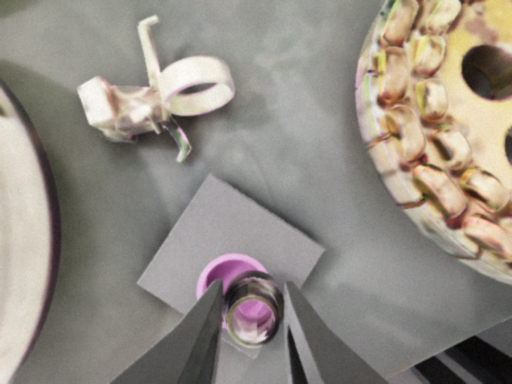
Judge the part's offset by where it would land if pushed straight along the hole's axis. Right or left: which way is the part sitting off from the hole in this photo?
right
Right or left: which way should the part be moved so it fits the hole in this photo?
left
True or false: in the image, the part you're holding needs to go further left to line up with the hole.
True
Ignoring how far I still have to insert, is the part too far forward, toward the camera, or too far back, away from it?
It's too far forward.
